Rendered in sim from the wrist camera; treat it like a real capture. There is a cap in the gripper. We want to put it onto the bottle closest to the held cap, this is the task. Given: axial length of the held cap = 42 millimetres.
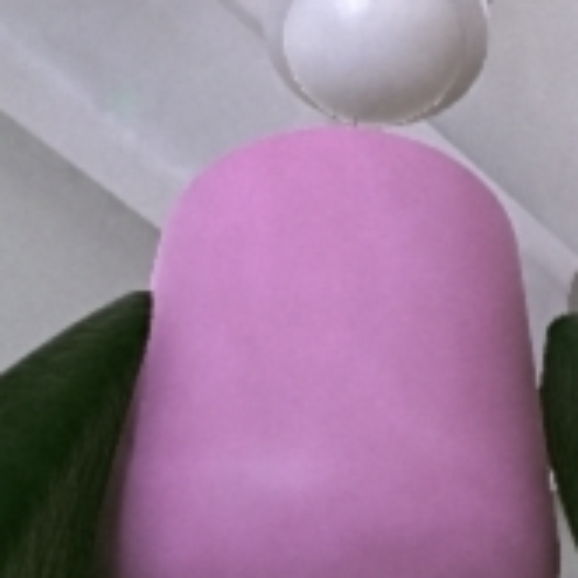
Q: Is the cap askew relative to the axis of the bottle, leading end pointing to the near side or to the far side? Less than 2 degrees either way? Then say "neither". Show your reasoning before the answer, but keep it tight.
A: If it were straight, the cap would be seen about 46° from end-on
It's seen about 45° from end-on
Its tail end leans 46 - 45 = 1° to the near side, so its leading end points to the far side
Answer: neither
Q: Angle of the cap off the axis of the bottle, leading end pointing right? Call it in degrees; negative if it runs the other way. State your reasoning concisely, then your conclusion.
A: Leading end at (339, 266)
30 mm back along its center line: (328, 538)
If it were straight, that would be at (298, 539)
The difference has a component of 29.3 px right
At about 12.56 px/mm, that's 29.3 / 12.56 = 2.3 mm
Its tail end leans asin(2.3 / 30) = 4° that way, so its leading end points left
Answer: -4
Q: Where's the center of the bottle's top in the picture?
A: (368, 87)
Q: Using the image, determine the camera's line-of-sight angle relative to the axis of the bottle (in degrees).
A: 36 degrees
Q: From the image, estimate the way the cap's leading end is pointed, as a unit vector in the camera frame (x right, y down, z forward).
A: [0.00, -0.53, 0.85]
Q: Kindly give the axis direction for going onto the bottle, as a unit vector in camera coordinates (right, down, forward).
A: [0.08, -0.54, 0.84]
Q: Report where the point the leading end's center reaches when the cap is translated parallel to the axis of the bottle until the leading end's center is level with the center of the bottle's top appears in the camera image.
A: (366, 89)
